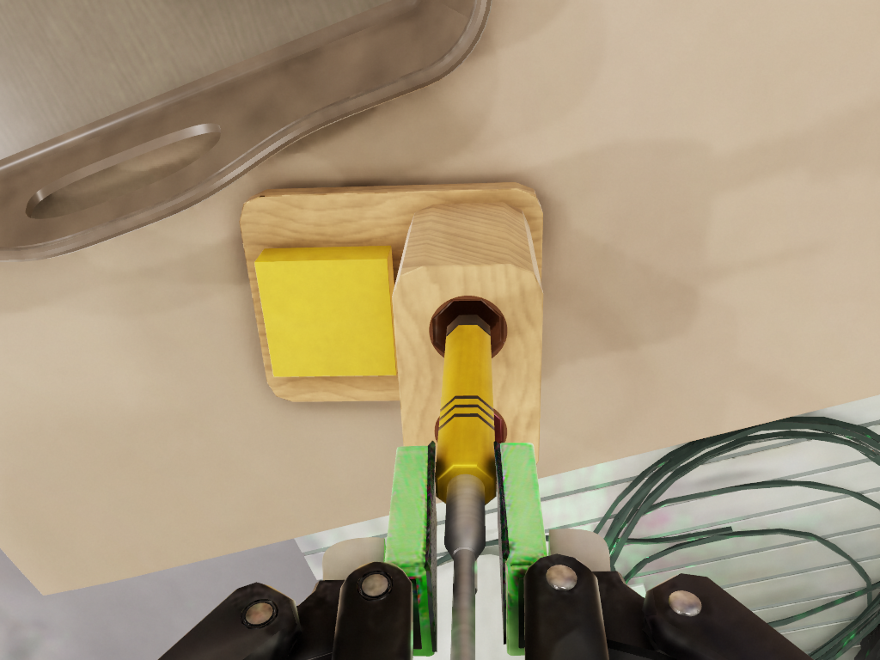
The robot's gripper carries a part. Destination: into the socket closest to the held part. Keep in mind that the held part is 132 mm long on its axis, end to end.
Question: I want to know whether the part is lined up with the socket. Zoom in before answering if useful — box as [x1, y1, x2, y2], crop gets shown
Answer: [380, 280, 540, 440]
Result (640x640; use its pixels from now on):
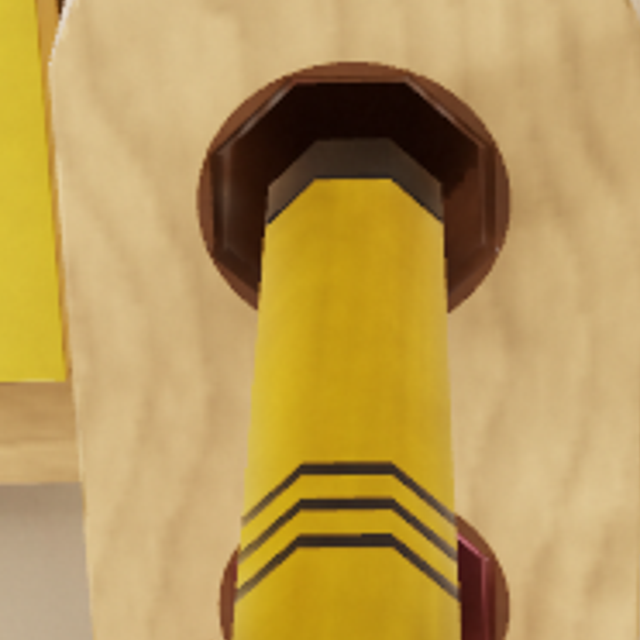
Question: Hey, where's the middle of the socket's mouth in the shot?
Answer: (353, 204)
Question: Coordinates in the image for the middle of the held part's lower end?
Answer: (355, 211)
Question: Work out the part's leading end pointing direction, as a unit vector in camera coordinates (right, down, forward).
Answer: [0.04, -0.44, 0.90]
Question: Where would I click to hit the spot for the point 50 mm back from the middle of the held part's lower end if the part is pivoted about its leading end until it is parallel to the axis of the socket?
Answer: (349, 587)
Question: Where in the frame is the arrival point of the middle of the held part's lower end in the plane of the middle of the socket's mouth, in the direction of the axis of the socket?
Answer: (356, 187)
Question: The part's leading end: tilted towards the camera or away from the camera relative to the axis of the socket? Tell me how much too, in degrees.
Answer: away, 1°
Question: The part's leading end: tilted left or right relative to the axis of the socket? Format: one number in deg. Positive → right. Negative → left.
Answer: 0
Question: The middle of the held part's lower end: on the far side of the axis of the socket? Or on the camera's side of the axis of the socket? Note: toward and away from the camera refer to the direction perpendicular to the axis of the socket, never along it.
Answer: camera's side
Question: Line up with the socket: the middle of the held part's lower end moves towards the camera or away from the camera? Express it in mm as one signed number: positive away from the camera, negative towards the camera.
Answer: 1.5
